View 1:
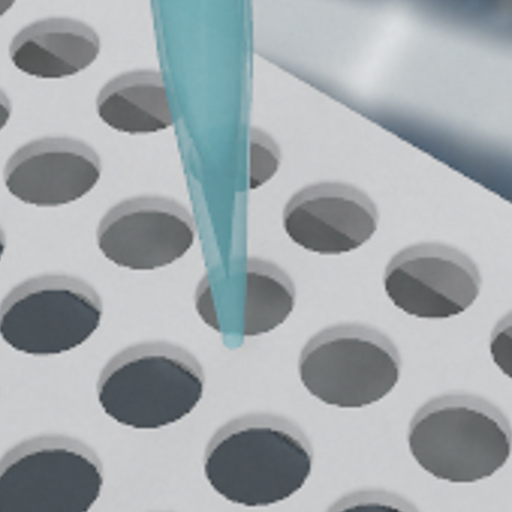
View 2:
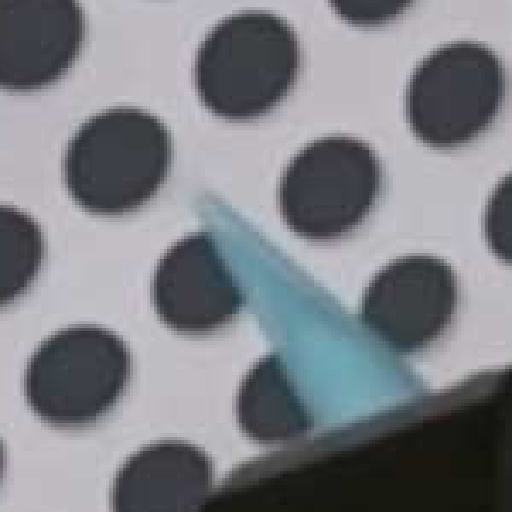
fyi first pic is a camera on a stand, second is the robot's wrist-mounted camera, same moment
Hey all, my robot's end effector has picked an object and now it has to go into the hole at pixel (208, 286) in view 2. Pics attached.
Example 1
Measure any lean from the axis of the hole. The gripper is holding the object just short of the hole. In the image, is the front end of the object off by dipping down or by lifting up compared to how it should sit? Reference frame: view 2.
up
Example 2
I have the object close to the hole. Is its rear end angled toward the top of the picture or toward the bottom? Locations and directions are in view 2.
Bottom
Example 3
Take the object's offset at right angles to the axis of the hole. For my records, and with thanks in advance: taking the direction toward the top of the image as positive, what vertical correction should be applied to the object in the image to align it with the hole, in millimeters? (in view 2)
-6.5 mm
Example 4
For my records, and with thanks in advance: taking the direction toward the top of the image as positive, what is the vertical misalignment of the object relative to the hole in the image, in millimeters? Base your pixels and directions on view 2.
+6.5 mm
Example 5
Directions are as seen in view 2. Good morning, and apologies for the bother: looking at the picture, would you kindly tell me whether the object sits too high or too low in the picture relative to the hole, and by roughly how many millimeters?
Too high, by 6.5 mm
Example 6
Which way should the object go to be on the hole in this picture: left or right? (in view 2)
right
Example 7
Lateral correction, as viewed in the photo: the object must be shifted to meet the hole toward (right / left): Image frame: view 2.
Right
